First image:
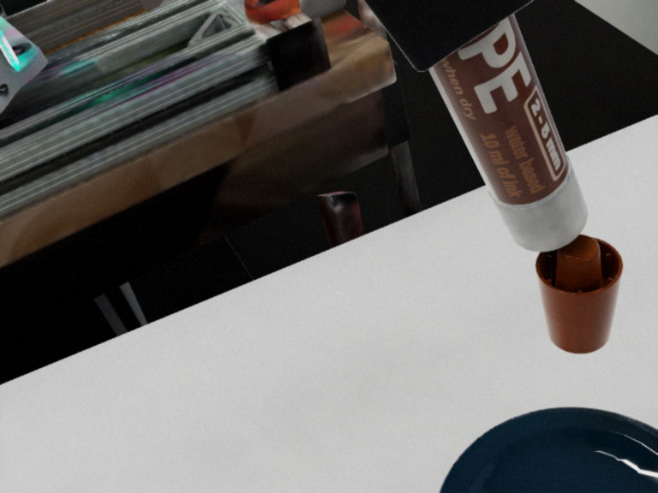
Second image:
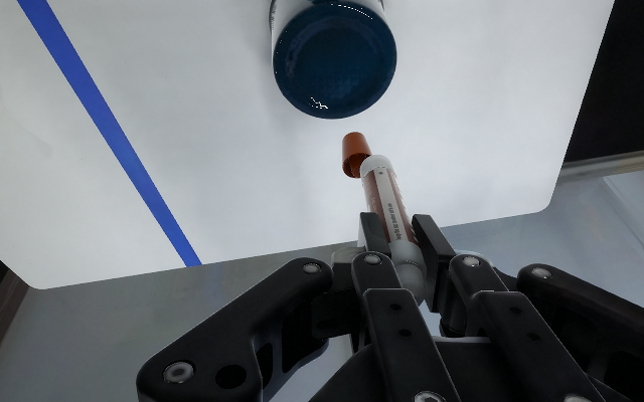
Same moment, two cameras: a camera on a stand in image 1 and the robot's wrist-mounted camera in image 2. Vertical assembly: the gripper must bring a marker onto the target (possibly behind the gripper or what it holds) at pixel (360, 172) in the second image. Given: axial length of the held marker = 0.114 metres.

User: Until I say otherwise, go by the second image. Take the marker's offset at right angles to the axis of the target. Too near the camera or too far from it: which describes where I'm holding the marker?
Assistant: Too near the camera.

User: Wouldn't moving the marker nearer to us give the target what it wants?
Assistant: No

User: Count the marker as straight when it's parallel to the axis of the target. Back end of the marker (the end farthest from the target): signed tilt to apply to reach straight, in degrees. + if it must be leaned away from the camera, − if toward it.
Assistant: 16°

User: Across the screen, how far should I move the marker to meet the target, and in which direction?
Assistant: 8.8 mm to the left

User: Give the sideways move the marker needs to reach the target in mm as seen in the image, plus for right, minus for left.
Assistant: -8.8 mm
